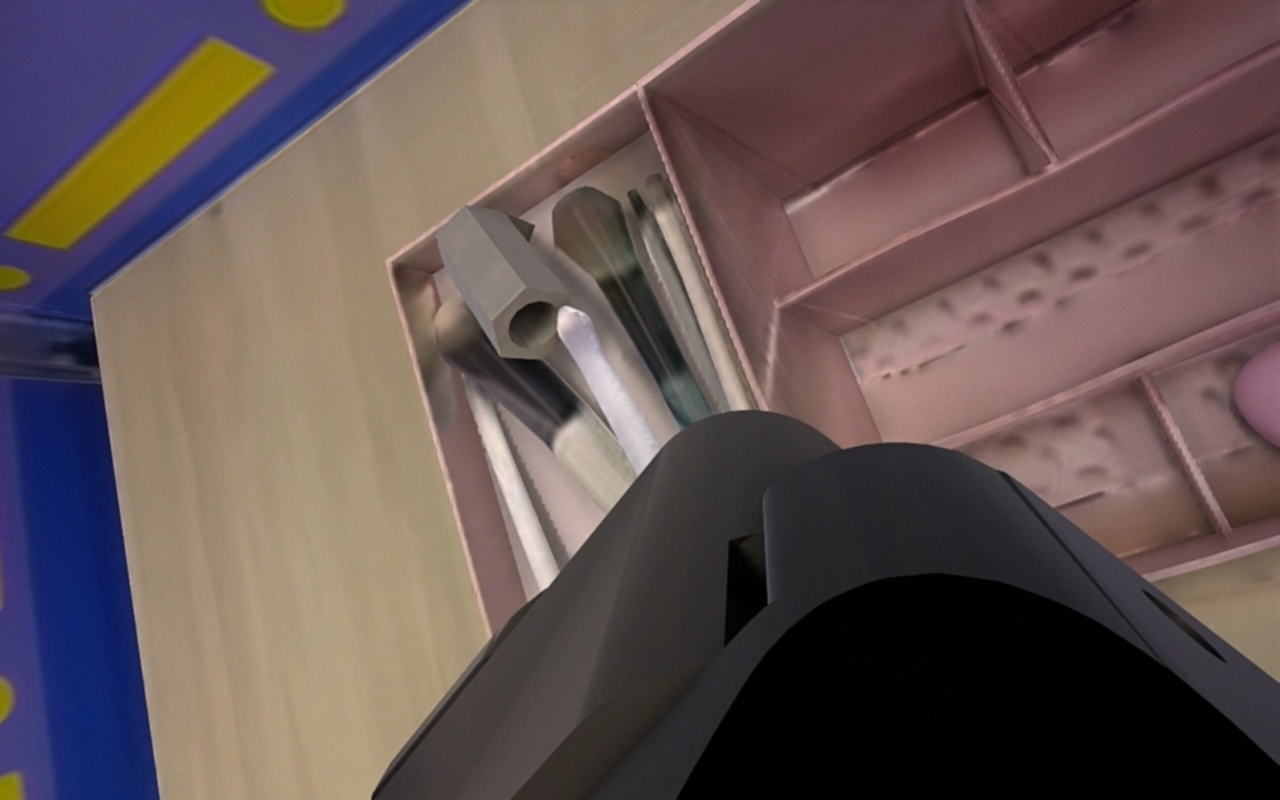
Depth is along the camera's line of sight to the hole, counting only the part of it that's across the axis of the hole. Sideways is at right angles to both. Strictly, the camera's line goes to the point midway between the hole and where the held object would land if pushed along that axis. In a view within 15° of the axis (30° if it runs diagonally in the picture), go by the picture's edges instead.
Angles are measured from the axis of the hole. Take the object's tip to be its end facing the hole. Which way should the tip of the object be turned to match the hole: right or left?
Left

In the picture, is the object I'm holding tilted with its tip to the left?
No

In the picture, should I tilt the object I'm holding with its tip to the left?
Yes

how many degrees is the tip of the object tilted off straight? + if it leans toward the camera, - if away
-8.1°

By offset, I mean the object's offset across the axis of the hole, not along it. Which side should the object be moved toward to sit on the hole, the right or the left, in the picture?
left
